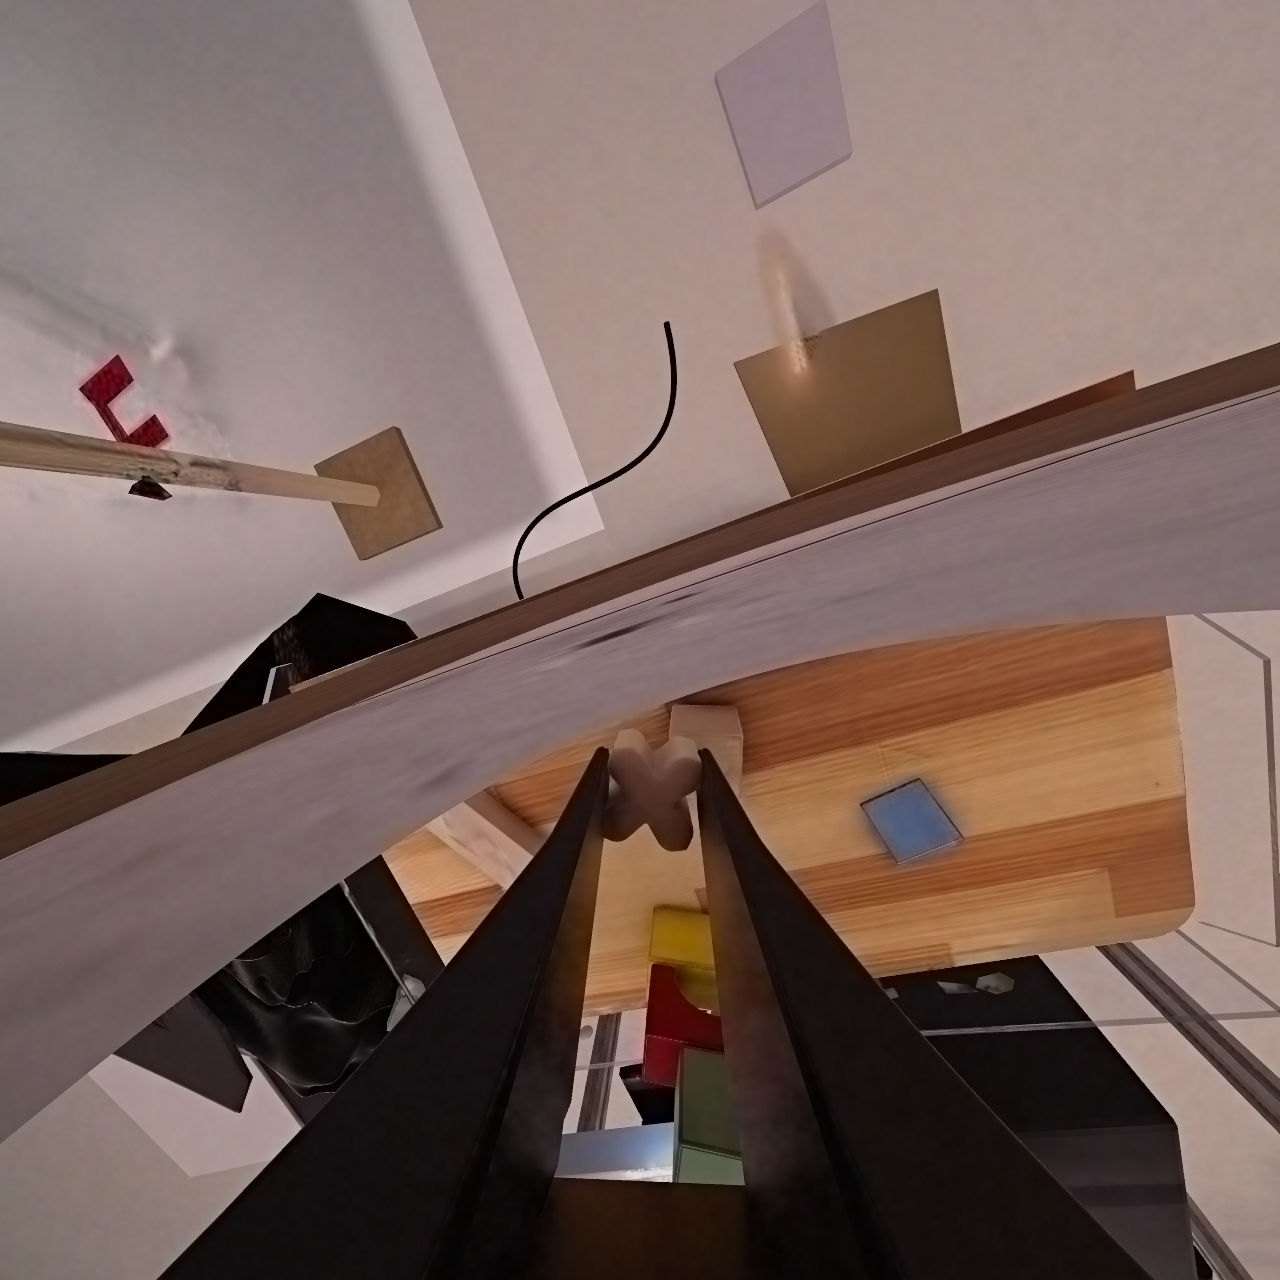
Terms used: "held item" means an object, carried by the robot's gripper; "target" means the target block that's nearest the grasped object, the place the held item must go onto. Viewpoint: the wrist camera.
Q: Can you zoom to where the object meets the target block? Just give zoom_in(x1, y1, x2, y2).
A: zoom_in(510, 540, 860, 890)
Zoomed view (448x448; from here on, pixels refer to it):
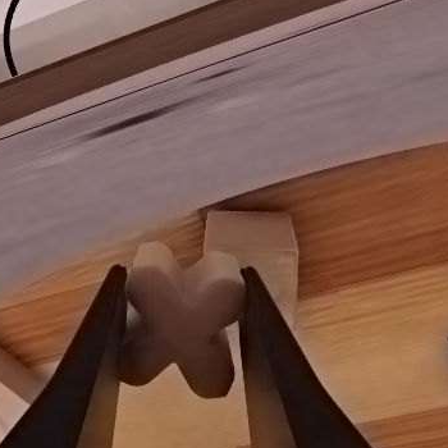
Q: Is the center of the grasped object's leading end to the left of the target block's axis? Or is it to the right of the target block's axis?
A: Left
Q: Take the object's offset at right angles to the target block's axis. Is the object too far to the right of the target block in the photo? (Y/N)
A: N
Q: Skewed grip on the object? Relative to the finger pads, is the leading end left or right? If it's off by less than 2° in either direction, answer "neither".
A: neither
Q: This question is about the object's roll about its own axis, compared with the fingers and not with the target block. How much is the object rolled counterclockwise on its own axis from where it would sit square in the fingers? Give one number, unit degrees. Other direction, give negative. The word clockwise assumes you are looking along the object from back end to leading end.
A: -8
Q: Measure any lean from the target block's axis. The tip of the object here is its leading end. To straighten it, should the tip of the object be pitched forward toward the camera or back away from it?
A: The tip should be pitched forward toward the camera.
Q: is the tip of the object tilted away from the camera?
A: yes
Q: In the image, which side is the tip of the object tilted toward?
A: Left
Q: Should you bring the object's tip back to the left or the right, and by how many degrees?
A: The right, 5°
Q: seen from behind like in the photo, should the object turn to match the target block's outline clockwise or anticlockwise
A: anticlockwise
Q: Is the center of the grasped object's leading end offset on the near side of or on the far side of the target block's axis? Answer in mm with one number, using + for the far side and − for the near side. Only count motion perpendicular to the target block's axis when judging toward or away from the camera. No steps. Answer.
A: -18.8
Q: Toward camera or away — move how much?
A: 18.8 mm away from the camera.
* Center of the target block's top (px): (250, 291)
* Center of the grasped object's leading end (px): (180, 295)
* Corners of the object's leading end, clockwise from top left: (137, 237), (238, 253), (223, 354), (122, 337)
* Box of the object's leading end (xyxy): [122, 237, 238, 354]
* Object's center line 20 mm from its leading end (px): (179, 325)
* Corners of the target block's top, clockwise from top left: (203, 246), (299, 249), (296, 335), (204, 330)
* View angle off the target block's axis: 32°
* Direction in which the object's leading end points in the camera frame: [0.04, 0.01, 1.00]
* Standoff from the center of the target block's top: 35.1 mm
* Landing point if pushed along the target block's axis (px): (191, 234)
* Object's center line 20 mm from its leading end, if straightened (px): (171, 347)
